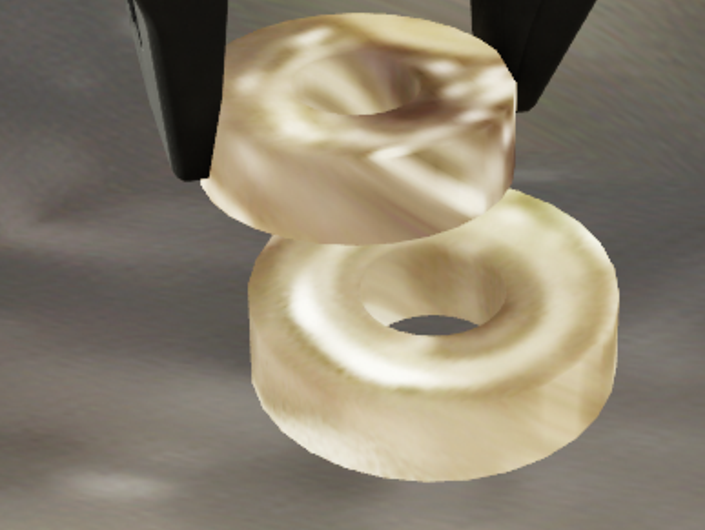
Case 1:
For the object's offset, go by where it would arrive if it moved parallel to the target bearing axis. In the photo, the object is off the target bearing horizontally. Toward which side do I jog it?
The right side

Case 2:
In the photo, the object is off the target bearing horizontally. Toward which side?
The left side

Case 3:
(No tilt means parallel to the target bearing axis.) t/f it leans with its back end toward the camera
false

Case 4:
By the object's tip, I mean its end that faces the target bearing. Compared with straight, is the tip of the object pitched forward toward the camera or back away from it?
The tip is pitched forward toward the camera.

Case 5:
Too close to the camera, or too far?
Too far.
